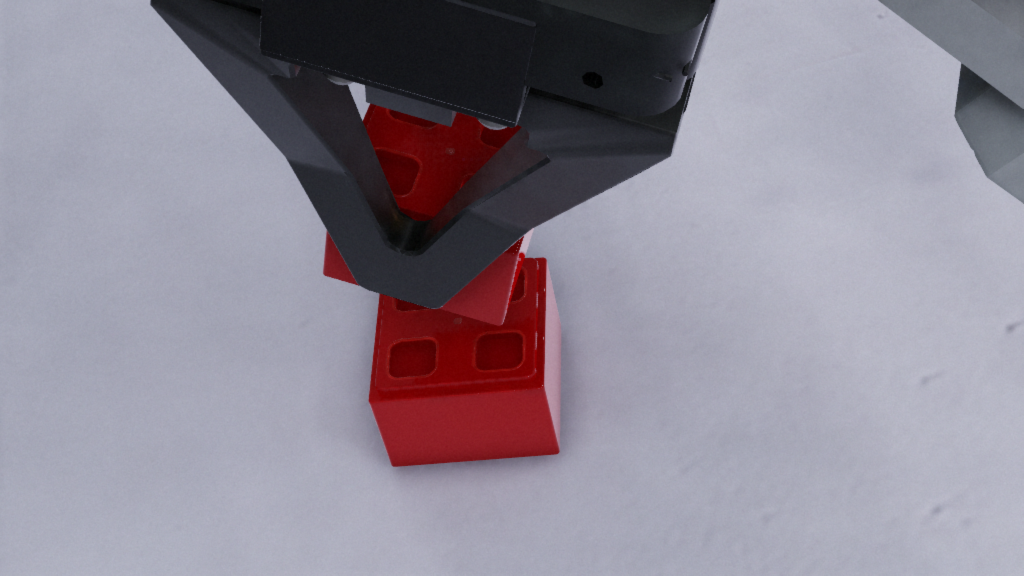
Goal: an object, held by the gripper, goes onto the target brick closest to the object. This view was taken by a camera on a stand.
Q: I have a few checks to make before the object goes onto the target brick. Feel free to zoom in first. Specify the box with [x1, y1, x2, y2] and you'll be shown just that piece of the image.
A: [320, 90, 710, 480]
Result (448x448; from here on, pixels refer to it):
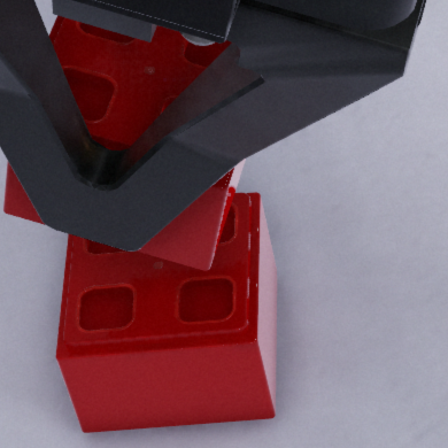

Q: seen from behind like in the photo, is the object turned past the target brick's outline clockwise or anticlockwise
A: clockwise

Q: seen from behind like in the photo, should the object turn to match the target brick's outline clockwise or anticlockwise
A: anticlockwise

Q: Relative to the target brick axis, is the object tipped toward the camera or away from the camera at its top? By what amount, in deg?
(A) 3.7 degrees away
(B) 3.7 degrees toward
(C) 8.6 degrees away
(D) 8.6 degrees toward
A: D

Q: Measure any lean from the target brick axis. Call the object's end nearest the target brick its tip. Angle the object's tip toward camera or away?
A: toward

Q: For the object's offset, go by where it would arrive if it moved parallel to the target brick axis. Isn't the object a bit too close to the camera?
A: No

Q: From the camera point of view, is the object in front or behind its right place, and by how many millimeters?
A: Behind, 1.7 mm

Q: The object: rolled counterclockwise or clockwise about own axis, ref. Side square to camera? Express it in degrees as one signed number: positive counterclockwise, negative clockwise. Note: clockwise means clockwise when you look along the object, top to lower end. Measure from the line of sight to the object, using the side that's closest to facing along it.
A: -8.7

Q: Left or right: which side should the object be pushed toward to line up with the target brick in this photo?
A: left

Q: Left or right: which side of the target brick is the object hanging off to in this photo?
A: right

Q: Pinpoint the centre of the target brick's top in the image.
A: (157, 265)

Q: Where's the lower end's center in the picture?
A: (134, 164)

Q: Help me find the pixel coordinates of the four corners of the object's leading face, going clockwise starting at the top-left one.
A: (64, 62), (259, 118), (208, 272), (1, 213)

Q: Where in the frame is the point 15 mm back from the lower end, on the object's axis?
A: (145, 97)

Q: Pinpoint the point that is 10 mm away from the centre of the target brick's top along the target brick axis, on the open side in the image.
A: (145, 221)

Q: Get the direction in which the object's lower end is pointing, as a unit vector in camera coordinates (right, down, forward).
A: [-0.13, 0.61, 0.78]

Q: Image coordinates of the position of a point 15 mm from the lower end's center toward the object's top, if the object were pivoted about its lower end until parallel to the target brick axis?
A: (113, 91)

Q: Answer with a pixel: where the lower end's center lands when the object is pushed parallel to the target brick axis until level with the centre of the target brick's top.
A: (159, 255)
